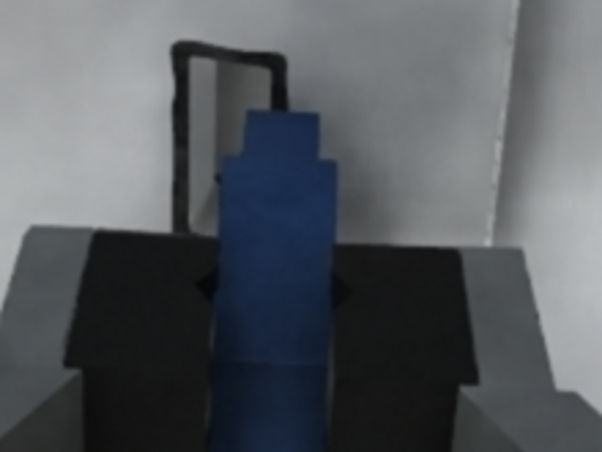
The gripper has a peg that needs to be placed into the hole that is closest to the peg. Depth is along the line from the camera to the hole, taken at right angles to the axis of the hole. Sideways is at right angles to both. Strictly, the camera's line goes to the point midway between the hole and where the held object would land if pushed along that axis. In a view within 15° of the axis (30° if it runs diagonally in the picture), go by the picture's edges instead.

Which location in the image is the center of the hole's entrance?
(228, 155)
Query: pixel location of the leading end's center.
(278, 198)
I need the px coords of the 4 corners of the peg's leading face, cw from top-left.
(246, 108), (319, 112), (308, 282), (240, 278)
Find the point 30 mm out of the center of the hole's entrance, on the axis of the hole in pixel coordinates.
(111, 392)
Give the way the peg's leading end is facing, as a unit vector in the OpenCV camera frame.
[0.02, -0.43, 0.90]
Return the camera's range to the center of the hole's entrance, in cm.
13.0 cm
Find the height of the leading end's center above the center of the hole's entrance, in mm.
2.2 mm
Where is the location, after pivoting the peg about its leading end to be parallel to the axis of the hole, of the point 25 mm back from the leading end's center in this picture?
(194, 400)
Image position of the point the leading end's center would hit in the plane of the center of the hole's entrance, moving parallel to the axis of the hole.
(284, 184)
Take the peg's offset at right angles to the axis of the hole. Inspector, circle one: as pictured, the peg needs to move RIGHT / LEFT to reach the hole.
Left
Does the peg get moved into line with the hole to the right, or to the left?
left
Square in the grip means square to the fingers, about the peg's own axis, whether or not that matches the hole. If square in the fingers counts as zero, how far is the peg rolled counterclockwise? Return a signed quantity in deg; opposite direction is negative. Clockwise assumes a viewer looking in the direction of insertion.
0
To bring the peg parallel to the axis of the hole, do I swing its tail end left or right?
Left
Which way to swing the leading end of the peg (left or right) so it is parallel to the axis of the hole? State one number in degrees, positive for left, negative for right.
-12
